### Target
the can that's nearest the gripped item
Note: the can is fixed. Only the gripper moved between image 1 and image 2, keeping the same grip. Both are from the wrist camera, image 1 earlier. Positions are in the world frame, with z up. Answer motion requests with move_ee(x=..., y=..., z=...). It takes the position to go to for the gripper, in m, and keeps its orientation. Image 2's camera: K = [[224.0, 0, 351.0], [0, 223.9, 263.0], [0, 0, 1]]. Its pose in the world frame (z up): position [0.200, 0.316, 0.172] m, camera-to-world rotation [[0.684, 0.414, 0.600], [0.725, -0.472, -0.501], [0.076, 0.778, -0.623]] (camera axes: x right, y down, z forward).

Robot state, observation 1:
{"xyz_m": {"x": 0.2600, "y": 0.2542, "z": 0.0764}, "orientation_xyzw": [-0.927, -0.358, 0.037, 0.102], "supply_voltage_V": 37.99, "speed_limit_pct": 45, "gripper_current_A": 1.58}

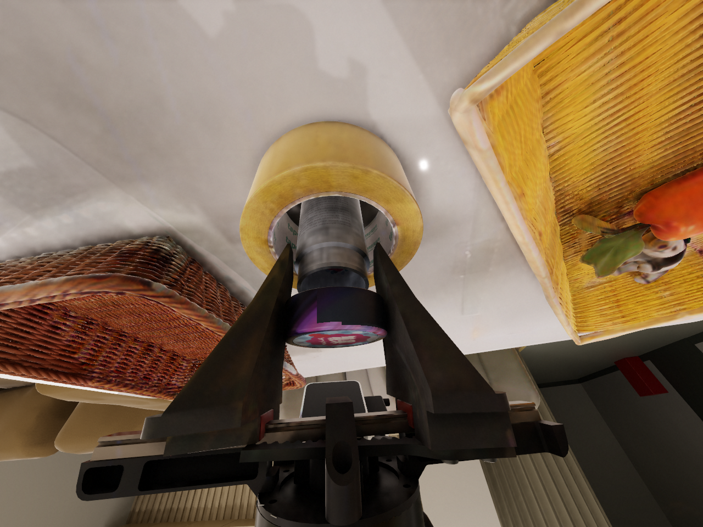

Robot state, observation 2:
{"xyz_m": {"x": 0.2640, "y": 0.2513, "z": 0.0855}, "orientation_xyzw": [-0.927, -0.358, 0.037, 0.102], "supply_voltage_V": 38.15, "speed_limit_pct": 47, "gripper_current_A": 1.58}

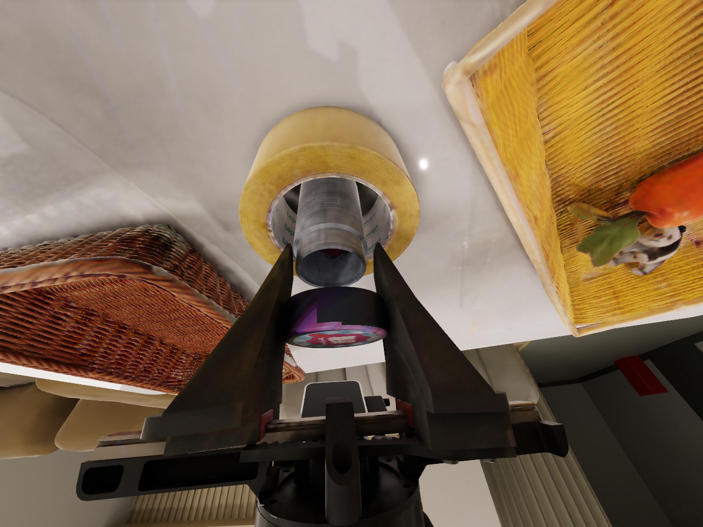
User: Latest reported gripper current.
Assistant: 1.58 A
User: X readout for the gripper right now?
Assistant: 0.2640 m
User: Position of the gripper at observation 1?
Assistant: {"x": 0.2600, "y": 0.2542, "z": 0.0764}
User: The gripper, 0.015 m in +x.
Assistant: move_ee(x=0.2790, y=0.2513, z=0.0855)
